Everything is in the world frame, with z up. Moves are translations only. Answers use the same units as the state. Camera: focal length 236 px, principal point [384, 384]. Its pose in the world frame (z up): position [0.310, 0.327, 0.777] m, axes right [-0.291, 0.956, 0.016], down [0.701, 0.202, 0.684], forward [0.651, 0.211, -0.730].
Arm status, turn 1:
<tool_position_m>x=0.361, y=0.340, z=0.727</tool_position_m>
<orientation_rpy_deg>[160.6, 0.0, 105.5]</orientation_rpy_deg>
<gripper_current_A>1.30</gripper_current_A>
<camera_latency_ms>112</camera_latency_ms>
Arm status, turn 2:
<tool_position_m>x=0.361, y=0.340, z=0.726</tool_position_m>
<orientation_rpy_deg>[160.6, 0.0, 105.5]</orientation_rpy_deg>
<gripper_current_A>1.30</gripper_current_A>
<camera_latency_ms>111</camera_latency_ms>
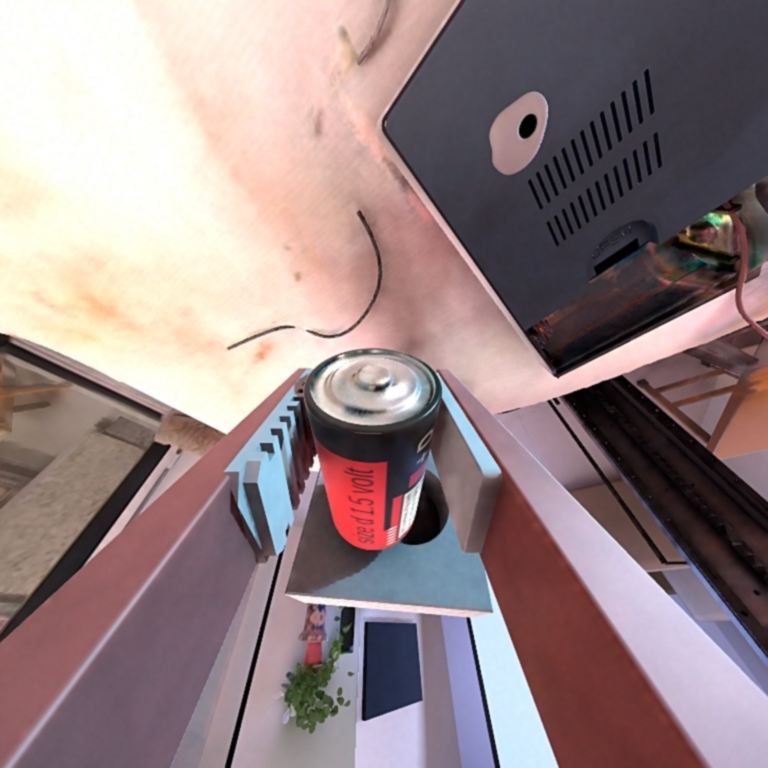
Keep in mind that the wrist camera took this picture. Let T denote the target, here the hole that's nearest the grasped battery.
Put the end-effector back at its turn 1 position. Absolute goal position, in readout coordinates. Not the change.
x=0.361, y=0.340, z=0.727

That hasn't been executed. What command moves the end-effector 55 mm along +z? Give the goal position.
x=0.361, y=0.340, z=0.781
